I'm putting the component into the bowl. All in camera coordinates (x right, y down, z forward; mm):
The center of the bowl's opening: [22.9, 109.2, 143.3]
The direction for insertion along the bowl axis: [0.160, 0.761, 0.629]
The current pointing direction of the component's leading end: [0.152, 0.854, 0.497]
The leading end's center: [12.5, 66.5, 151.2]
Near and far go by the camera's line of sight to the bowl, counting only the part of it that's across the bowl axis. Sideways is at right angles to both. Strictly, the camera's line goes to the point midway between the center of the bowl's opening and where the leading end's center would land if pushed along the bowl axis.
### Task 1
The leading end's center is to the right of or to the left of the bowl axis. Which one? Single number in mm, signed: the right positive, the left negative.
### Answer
-0.9
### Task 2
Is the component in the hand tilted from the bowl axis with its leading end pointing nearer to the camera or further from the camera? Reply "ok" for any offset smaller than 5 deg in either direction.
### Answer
Nearer
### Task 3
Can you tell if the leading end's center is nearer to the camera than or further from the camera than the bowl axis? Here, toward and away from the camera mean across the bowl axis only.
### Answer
Further
